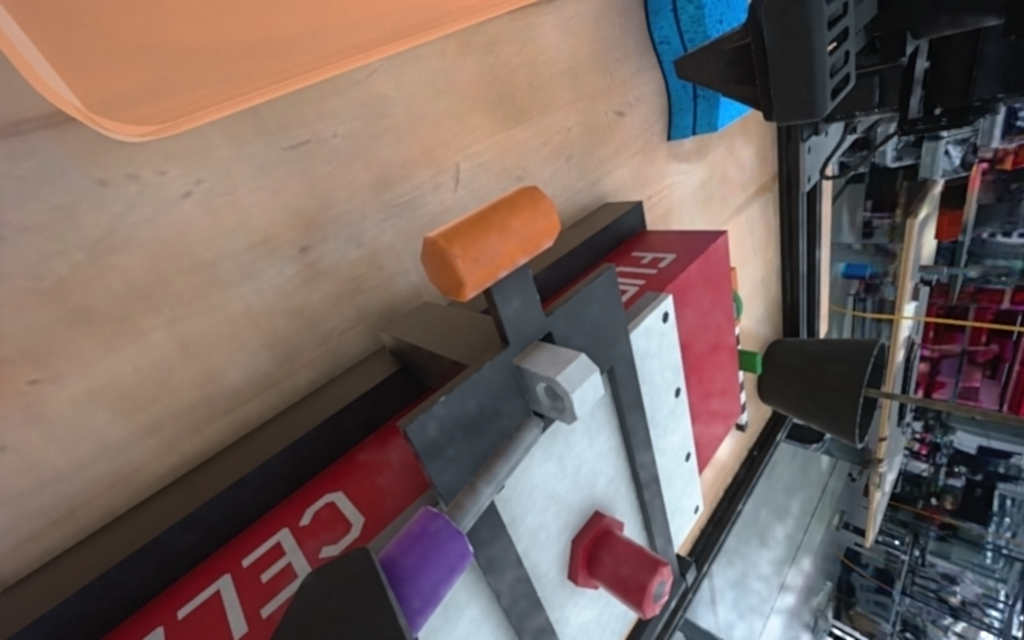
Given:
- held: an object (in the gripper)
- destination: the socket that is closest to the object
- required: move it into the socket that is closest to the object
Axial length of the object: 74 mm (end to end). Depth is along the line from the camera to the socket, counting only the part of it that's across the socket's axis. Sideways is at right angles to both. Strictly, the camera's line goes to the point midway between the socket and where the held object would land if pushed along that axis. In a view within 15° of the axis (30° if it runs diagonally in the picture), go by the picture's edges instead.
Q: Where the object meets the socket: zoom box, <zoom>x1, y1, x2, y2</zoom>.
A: <zoom>430, 330, 610, 510</zoom>
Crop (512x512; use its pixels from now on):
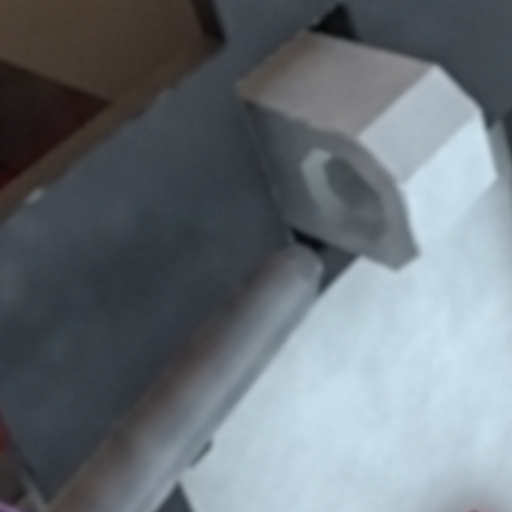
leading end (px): (309, 256)
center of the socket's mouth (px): (345, 196)
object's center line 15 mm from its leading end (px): (209, 377)
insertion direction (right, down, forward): [0.69, -0.51, 0.51]
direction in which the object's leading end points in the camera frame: [0.58, -0.51, 0.64]
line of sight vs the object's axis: 57.2°
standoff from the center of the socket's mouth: 7.1 mm
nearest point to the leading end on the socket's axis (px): (294, 243)
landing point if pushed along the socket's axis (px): (360, 207)
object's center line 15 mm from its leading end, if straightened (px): (189, 369)

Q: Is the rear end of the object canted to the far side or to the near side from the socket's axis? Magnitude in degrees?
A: 8.0° to the near side

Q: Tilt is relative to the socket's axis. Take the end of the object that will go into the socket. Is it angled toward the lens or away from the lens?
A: Away from the lens

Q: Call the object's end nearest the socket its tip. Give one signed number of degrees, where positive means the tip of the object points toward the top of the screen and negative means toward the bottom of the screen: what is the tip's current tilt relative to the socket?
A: 6.0

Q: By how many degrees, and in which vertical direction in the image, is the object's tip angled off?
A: 6.0° up

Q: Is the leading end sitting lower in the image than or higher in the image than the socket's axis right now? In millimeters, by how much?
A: 1.7 mm lower

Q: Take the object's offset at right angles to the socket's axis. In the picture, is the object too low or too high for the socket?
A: It's too low in the picture.
